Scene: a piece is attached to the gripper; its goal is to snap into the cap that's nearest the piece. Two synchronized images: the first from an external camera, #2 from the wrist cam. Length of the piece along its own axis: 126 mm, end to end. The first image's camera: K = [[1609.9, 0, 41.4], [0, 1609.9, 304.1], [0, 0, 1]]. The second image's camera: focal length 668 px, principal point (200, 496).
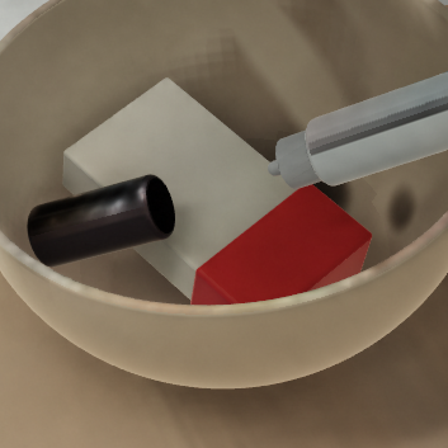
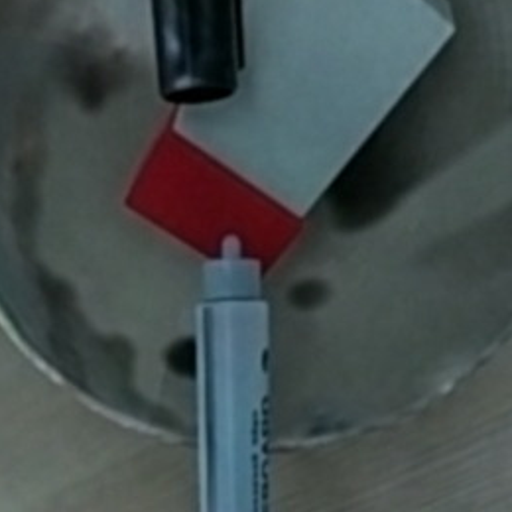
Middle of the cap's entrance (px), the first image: (161, 205)
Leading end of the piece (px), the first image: (268, 170)
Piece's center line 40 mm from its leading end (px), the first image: (438, 113)
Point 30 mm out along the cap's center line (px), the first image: (285, 172)
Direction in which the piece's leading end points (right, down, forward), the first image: [-0.77, 0.24, 0.59]
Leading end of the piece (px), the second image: (231, 235)
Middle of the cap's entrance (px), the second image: (199, 95)
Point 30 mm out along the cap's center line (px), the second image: (211, 264)
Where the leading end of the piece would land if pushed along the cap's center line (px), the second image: (222, 95)
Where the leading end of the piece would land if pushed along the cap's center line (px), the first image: (167, 197)
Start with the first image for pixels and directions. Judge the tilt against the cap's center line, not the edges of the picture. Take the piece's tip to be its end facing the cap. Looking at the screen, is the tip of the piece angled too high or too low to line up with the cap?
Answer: Too low
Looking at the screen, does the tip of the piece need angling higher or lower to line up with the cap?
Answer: Higher
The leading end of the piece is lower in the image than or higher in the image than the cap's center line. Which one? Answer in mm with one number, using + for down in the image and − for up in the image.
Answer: -1.4
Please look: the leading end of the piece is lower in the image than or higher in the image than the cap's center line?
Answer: Higher
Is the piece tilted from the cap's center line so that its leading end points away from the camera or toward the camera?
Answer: Away
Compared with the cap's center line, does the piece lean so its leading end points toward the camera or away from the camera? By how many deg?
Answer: Away, 7 degrees
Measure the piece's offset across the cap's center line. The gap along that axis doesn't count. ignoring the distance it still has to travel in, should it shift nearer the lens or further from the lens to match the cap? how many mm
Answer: nearer the lens, 4.5 mm
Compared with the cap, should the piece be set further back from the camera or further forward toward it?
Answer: Further forward
